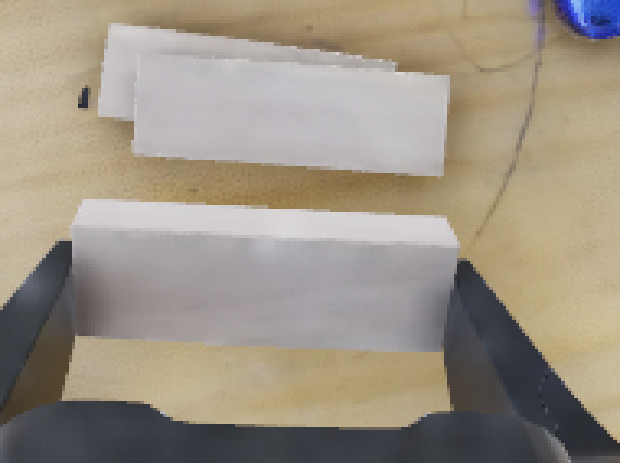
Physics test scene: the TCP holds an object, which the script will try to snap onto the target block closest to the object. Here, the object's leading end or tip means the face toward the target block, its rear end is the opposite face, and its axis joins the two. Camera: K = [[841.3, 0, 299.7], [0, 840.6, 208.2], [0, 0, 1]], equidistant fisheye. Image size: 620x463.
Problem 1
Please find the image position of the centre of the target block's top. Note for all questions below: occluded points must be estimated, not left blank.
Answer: [290, 114]
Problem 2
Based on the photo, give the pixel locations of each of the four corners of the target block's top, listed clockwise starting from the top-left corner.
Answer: [137, 52], [452, 75], [443, 179], [130, 156]
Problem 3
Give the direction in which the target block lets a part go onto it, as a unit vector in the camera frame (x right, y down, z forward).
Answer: [0.01, -0.14, 0.99]
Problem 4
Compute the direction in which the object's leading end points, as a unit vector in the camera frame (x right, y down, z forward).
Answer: [-0.05, -0.39, 0.92]
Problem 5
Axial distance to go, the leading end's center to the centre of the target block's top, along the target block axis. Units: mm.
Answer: Hard to tell from nearly end-on: probably 19 to 40 mm. A look from the side would settle it.
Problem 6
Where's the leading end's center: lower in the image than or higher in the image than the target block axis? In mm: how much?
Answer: lower, 30 mm
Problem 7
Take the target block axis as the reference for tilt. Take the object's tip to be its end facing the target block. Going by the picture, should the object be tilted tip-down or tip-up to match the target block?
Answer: tip-down
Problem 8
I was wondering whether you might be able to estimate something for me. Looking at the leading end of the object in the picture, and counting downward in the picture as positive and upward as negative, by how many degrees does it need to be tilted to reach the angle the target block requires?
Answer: +15°
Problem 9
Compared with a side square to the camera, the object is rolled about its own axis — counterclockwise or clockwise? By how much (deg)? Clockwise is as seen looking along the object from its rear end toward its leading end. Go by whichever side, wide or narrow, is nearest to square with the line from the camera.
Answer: clockwise, 5°
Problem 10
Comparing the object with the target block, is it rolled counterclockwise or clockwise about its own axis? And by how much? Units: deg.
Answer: 0°
